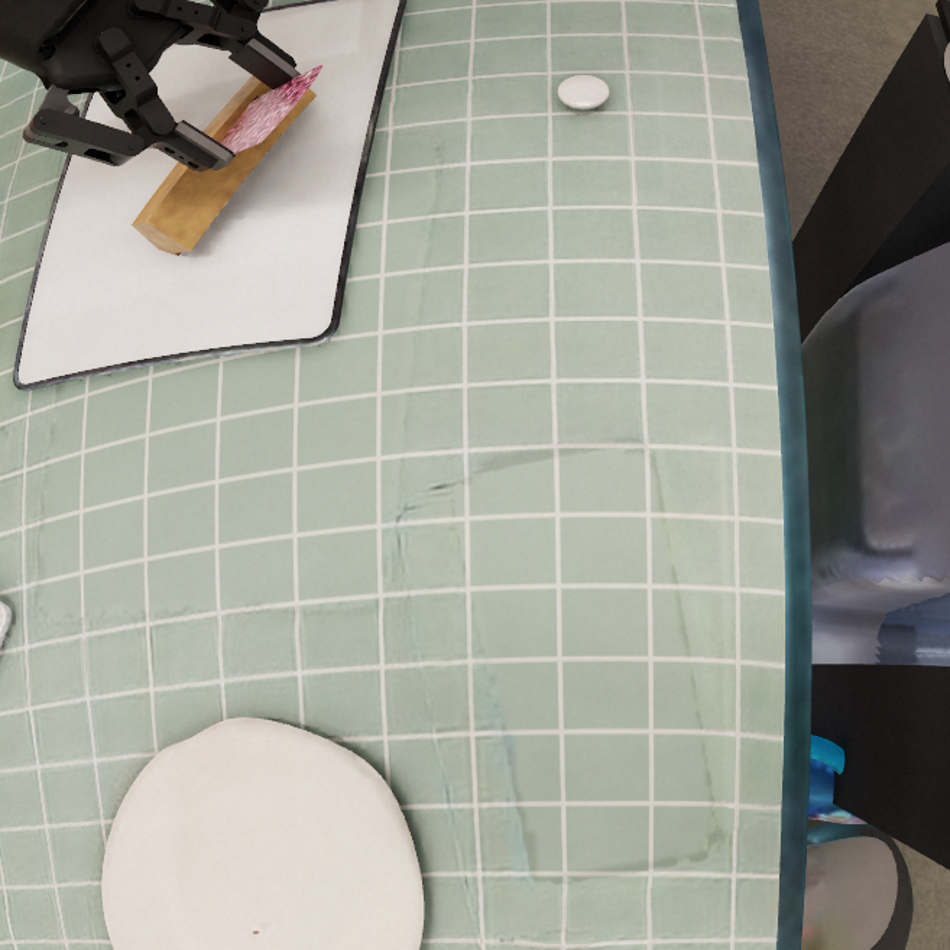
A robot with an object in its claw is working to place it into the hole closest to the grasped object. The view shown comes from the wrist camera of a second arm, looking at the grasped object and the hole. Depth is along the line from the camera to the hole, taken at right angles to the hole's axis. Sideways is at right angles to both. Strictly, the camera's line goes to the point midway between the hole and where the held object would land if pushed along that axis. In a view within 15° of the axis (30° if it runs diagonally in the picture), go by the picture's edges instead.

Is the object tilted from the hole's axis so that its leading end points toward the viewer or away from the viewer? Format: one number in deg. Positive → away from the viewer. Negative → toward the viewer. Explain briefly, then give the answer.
Leading end at (222, 137)
50 mm back along its center line: (262, 117)
If it were straight, that would be at (267, 126)
The difference has a component of 3.8 px toward the viewer
At about 1.71 px/mm, that's 3.8 / 1.71 = 2.2 mm
Its rear end leans asin(2.2 / 50) = 3° that way, so its leading end points away from the viewer
Final answer: 3
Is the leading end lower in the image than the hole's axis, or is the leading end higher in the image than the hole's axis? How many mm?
1.9 mm lower
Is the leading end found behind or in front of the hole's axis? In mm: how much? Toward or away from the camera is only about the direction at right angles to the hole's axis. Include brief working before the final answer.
Leading end at (222, 137), hole at (229, 132)
Gap along the axis ≈ 2.9 mm
Pushed straight in, it lands at (220, 137)
Its miss has a component of 10.3 px toward the viewer
Scale that way ≈ 1.6 px/mm
Offset = 10.3 / 1.6 = 6.4 mm
Final answer: 6.4 mm in front
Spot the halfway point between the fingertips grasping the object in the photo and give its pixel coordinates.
(252, 119)
